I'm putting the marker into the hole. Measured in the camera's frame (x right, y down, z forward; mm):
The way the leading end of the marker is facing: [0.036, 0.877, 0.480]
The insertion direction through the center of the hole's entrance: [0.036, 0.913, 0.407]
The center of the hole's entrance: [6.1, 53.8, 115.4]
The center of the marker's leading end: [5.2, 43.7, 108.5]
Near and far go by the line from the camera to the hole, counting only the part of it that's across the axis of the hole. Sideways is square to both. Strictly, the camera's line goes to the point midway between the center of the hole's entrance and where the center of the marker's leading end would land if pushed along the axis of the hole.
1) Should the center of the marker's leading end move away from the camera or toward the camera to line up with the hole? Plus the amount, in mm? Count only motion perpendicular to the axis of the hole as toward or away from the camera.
Away, 2.2 mm

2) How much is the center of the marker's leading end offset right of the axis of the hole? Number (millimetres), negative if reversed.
-0.4

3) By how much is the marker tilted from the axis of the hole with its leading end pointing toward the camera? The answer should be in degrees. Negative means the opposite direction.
-5
